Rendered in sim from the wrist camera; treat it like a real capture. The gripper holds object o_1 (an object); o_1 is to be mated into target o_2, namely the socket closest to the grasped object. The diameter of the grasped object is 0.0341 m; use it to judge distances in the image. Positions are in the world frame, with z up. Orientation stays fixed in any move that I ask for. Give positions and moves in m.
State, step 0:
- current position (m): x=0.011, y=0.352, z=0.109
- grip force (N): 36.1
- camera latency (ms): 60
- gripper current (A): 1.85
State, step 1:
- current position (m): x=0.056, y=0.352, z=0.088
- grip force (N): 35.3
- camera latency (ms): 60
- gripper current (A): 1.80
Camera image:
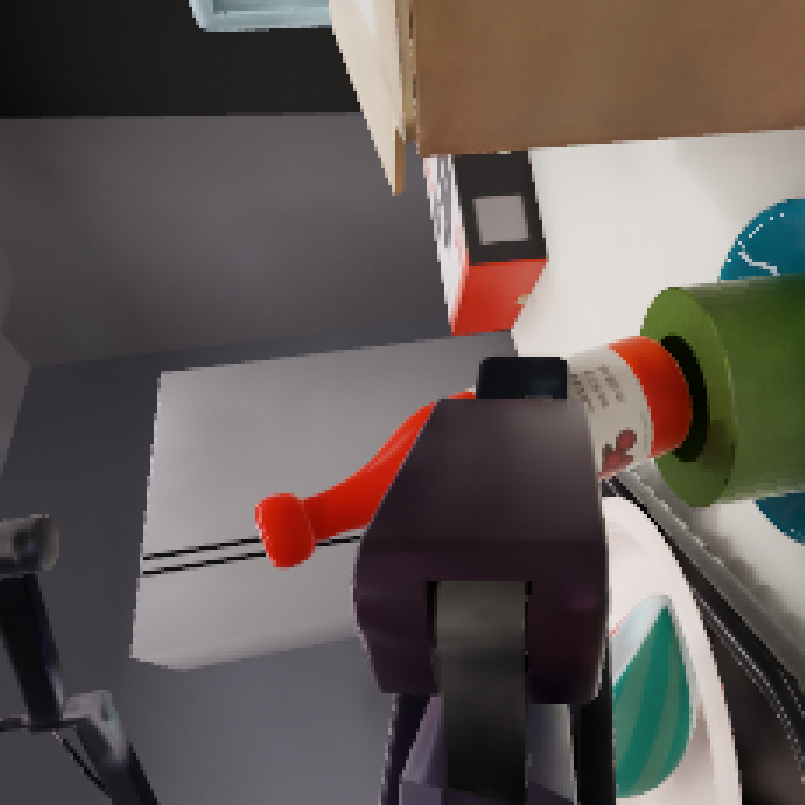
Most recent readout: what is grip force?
35.3 N
